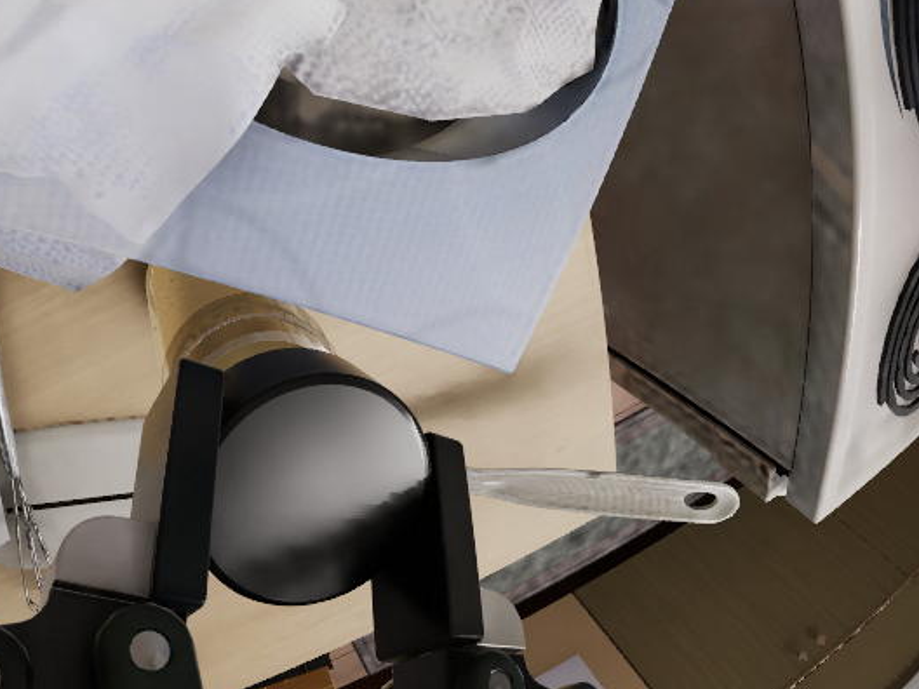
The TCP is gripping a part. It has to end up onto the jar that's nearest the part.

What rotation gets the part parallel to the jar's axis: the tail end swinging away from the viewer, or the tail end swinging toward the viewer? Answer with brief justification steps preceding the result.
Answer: If it were straight, the part would be seen about 34° from end-on
It's seen about 29° from end-on
Its tail end leans 34 - 29 = 5° toward the viewer, so its leading end points away from the viewer
Final answer: away
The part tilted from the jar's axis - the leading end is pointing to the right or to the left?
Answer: left
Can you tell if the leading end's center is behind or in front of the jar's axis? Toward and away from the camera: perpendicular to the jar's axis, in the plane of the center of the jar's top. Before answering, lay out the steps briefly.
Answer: Leading end at (286, 461), jar at (266, 414)
Gap along the axis ≈ 21.4 mm
Pushed straight on, it lands at (262, 408)
Its miss has a component of 7.2 px toward the viewer
Scale that way ≈ 4.24 px/mm
Offset = 7.2 / 4.24 = 1.7 mm
Final answer: in front
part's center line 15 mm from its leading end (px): (315, 497)
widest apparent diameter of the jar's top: 176 px
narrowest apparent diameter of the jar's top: 150 px
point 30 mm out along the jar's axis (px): (303, 494)
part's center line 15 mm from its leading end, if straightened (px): (309, 509)
